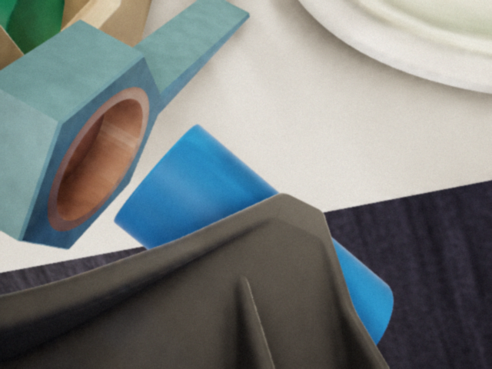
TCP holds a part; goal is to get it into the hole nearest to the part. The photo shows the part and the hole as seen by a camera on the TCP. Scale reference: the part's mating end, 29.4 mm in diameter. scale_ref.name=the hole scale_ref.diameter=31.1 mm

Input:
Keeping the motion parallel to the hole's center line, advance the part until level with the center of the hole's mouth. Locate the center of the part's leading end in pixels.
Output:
(115, 148)
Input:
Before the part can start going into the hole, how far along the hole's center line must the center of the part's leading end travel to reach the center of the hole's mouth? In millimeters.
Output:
11.1 mm
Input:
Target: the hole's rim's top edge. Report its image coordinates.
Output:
(138, 102)
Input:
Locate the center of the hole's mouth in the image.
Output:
(103, 160)
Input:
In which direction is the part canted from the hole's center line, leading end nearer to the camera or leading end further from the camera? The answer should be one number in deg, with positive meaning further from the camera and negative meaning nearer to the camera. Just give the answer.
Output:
-12
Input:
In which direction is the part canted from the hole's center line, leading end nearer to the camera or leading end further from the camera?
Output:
nearer
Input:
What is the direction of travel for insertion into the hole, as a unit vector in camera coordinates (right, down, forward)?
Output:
[-0.87, -0.49, 0.09]
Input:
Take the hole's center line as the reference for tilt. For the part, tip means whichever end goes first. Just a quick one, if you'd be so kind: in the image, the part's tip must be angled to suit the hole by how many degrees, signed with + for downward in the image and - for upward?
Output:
+10°
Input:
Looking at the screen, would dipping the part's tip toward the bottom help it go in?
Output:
Yes
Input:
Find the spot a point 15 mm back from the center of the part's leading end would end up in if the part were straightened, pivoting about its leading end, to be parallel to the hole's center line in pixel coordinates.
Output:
(212, 203)
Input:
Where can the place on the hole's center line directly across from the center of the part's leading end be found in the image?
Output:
(145, 184)
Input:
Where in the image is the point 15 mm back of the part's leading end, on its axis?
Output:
(205, 213)
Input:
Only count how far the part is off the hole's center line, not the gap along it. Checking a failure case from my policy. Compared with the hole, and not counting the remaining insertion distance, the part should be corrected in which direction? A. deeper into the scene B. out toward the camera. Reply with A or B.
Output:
B
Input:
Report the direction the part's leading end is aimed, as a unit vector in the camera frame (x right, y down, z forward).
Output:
[-0.76, -0.64, -0.09]
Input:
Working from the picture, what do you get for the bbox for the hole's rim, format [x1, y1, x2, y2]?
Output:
[56, 98, 142, 220]
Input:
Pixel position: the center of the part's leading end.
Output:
(155, 171)
